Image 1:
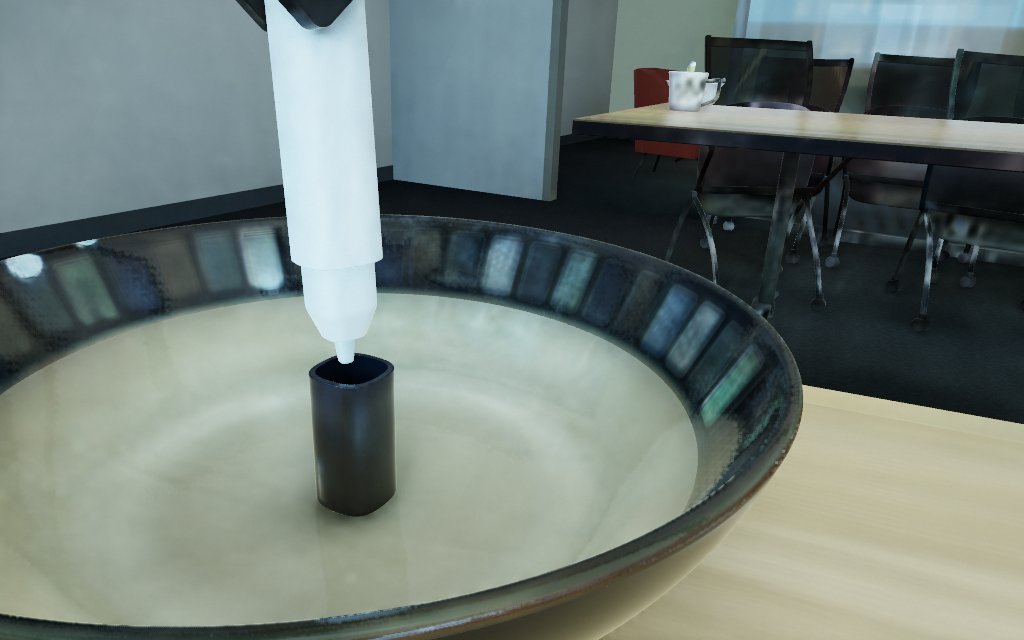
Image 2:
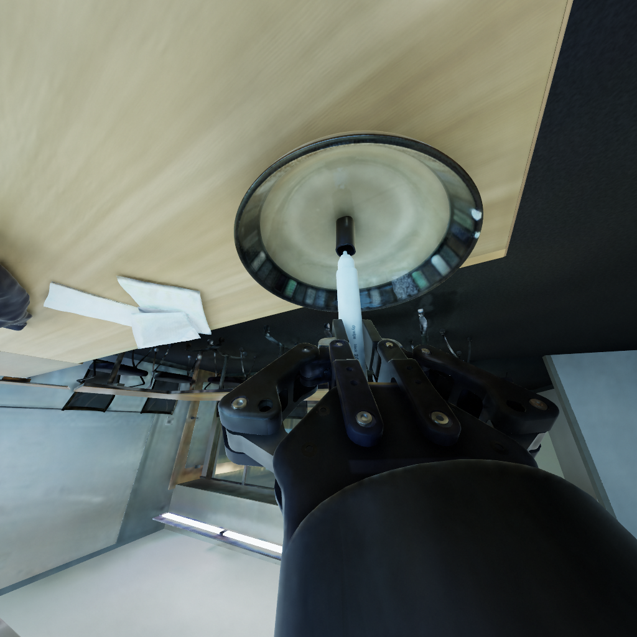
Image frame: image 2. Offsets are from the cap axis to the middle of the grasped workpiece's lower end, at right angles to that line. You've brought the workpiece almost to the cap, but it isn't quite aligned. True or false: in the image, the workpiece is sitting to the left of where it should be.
True
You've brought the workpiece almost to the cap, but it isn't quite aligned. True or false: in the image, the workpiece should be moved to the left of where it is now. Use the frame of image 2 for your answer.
False
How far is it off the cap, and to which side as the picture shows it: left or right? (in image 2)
1 mm to the left
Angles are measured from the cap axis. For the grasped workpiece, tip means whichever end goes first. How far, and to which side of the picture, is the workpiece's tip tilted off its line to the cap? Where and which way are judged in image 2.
2° to the left
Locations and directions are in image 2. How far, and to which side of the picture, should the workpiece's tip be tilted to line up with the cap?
2° to the right
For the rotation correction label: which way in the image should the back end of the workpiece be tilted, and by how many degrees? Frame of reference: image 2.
Left, 2°
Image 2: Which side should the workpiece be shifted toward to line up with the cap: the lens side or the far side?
the far side
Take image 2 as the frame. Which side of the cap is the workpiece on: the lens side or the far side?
the lens side
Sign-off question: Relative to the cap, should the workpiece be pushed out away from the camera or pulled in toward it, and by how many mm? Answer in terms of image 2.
Out away from the camera, 2 mm
